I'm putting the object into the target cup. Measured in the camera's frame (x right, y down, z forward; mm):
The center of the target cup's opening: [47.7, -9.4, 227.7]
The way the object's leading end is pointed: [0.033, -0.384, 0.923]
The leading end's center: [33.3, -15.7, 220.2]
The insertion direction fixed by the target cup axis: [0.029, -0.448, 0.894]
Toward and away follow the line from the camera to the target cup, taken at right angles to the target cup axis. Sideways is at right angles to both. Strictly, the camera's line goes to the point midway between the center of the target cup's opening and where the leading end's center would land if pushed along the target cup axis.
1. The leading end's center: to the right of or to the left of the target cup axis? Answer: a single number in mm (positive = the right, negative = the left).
-10.0
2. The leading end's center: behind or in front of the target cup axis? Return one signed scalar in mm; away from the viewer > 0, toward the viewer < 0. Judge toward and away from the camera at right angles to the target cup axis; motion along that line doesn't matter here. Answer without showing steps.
-13.6
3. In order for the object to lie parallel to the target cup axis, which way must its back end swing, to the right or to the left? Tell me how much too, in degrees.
left, 1°
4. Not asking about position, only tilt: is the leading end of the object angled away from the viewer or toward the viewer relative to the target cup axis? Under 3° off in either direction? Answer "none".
away
